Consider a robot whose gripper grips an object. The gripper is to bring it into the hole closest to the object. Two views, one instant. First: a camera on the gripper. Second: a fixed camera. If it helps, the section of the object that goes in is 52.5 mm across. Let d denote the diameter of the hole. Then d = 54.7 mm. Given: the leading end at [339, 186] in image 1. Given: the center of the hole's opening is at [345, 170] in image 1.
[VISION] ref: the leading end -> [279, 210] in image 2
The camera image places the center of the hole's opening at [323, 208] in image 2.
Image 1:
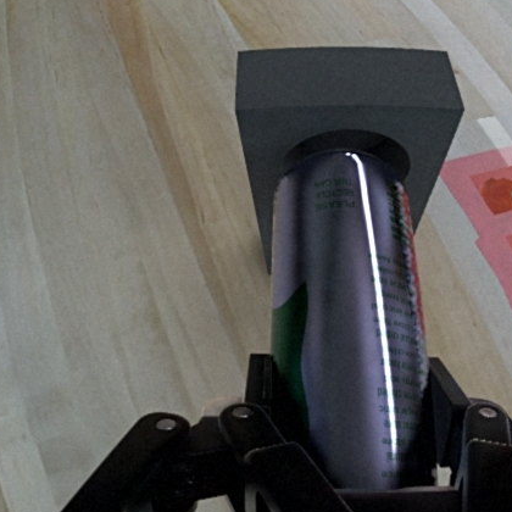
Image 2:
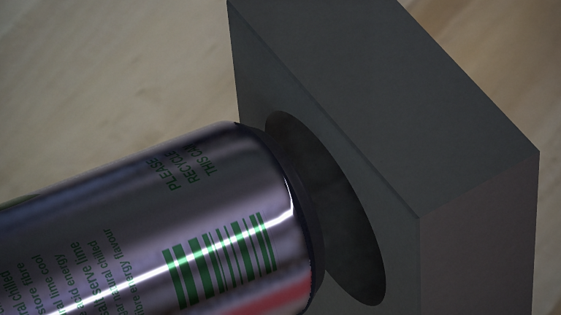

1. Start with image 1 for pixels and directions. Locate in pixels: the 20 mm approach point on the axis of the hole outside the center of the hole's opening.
[349, 210]
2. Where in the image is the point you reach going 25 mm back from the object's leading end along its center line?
[342, 234]
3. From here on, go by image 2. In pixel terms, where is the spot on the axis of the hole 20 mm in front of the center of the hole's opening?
[256, 246]
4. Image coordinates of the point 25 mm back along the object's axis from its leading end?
[191, 246]
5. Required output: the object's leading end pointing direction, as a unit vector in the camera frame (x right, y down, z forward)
[0.86, -0.33, 0.39]
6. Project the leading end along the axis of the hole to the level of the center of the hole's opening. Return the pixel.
[315, 191]
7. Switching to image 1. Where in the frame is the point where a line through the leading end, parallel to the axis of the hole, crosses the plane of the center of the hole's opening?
[337, 165]
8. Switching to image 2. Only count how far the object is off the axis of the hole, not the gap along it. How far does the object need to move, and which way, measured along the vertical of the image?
4.8 mm toward the bottom
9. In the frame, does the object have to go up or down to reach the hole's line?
It has to go down in the frame.
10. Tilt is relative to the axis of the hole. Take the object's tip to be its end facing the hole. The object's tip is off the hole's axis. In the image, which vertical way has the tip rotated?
Down
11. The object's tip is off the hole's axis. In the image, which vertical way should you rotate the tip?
Up
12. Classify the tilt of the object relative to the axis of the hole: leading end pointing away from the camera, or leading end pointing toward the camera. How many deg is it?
6.1 degrees away
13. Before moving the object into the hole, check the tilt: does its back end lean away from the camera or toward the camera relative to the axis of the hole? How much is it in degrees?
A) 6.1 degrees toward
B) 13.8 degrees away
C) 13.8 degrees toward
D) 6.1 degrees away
A
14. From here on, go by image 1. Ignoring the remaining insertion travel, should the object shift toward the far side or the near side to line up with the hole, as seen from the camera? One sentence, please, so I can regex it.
It should shift toward the far side.
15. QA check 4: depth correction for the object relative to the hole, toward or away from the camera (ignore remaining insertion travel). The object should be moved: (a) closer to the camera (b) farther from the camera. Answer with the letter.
b
